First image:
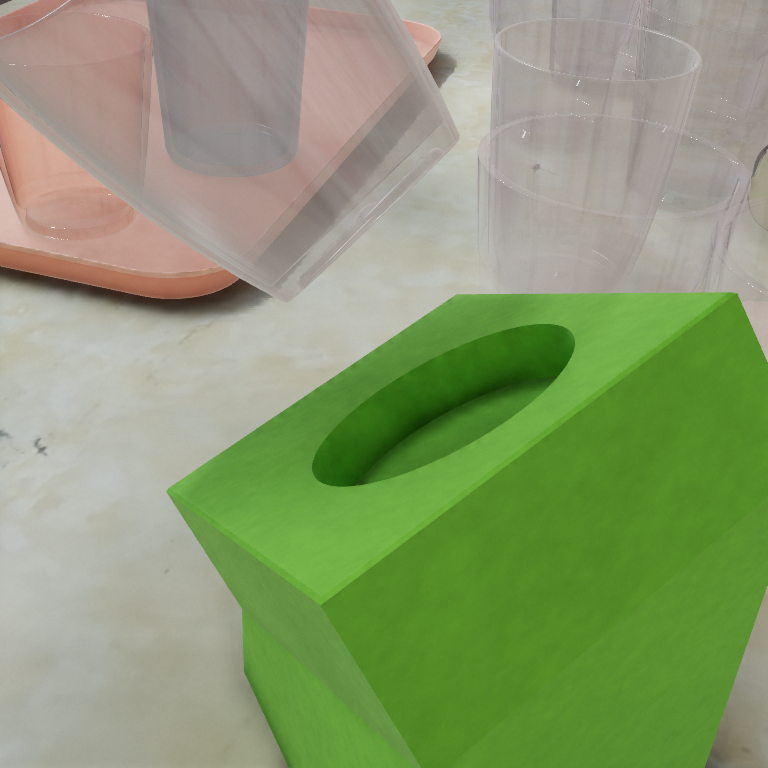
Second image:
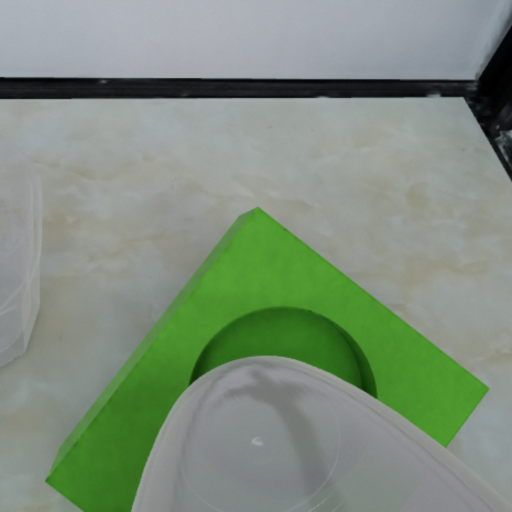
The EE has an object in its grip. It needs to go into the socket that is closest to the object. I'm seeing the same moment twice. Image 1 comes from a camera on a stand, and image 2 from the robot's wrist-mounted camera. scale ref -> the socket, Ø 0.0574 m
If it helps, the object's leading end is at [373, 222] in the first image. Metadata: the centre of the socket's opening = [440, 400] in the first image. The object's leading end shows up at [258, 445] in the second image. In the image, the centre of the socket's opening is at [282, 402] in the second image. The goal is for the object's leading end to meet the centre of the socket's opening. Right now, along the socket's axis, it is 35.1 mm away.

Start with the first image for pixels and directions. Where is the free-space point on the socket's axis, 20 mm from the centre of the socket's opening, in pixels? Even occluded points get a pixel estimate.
[392, 313]
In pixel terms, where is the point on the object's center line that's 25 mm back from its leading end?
[285, 128]
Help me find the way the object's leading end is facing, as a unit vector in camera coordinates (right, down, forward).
[0.69, 0.72, 0.13]
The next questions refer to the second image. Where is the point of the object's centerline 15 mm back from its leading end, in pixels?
[273, 484]
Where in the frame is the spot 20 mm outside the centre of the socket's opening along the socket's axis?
[300, 419]
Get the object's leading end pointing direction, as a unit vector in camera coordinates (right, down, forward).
[-0.05, -0.26, 0.96]
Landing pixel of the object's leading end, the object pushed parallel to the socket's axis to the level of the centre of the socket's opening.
[236, 410]
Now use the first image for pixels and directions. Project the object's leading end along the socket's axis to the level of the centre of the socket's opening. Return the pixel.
[453, 370]
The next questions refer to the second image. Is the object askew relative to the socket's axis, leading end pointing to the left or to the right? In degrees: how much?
1.1° left
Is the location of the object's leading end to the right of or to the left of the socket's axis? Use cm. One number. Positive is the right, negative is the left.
-1.4
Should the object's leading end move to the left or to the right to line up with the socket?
right
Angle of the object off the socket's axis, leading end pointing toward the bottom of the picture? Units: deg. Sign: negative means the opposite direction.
-16.5
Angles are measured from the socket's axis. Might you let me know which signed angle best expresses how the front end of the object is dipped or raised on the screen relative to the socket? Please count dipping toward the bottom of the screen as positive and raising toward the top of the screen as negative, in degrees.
-16.5°
